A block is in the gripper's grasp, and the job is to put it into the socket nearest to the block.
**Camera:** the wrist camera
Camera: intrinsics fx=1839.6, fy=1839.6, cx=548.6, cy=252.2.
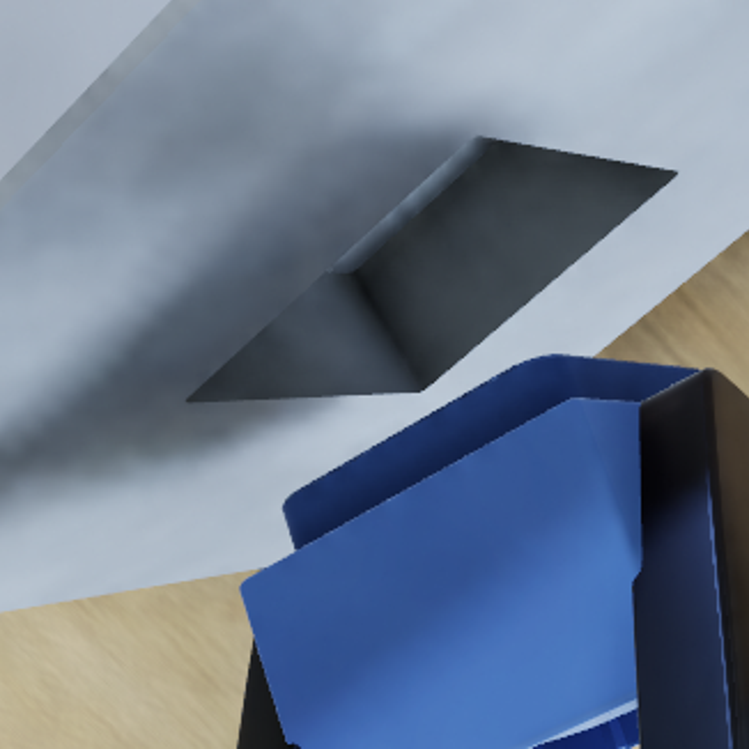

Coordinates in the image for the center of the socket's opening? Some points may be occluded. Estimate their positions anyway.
(444, 281)
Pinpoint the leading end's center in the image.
(499, 435)
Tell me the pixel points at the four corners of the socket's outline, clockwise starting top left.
(181, 403), (474, 135), (681, 171), (422, 392)
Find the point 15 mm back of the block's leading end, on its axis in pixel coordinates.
(568, 621)
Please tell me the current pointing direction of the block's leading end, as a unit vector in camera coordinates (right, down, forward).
[-0.35, -0.88, 0.33]
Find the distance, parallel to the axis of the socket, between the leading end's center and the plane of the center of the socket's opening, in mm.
14.6 mm
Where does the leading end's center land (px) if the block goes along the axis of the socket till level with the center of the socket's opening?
(407, 282)
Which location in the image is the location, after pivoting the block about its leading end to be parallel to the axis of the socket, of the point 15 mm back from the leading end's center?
(600, 604)
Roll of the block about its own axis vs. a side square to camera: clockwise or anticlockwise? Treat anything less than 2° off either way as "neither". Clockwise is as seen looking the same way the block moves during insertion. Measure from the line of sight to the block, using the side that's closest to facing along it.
Anticlockwise
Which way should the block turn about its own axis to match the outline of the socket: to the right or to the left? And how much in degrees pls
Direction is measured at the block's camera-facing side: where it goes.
0°
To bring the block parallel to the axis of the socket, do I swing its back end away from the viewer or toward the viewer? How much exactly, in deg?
1° toward
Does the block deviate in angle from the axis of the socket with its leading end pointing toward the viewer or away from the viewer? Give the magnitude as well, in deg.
1° toward
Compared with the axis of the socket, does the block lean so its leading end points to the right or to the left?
Right
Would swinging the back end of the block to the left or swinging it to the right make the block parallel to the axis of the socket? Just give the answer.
Right
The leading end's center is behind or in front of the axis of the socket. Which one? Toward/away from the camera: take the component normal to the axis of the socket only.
In front
